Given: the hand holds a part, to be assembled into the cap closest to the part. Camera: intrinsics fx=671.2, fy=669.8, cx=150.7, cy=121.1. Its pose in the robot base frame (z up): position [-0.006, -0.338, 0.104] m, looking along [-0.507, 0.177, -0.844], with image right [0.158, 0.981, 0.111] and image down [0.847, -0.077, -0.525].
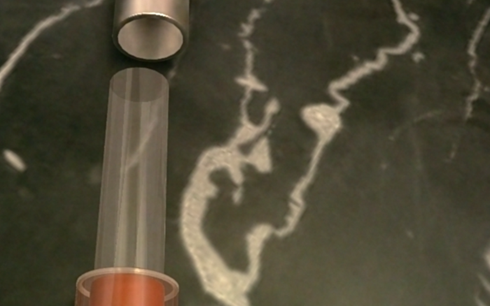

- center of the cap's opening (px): (150, 39)
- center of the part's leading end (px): (139, 85)
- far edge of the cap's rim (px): (149, 59)
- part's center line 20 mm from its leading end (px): (133, 185)
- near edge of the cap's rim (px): (151, 17)
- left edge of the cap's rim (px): (117, 37)
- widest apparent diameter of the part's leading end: 59 px
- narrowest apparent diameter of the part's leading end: 34 px
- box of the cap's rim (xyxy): [118, 17, 182, 59]
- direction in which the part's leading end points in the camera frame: [0.04, -0.84, 0.54]

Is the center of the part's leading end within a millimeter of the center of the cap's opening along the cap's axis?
no
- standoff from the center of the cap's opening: 9.0 mm
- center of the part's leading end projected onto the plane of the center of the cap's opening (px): (141, 45)
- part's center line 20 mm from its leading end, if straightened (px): (133, 186)

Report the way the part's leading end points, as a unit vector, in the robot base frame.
[-0.98, 0.20, -0.01]

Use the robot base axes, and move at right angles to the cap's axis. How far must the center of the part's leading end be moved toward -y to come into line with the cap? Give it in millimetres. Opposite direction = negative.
-1.4

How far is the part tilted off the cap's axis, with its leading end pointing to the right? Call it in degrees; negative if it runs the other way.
0.0

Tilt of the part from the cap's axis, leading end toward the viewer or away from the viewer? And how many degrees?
0.9 deg away

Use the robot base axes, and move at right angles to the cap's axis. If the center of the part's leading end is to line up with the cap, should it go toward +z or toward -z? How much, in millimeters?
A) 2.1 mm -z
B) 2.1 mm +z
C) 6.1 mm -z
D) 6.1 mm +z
B

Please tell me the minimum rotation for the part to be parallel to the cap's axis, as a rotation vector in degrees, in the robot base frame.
[0, 1, 0]

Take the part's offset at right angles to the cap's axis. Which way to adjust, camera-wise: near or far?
Near.

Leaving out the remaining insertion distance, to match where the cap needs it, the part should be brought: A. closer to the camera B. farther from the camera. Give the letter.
A

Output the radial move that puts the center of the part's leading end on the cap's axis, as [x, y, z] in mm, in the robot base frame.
[0.3, 1.4, 2.1]

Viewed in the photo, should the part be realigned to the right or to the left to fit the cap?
Right

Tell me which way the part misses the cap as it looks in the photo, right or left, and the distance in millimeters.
Left, 1.6 millimeters
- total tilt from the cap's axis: 0.9 deg
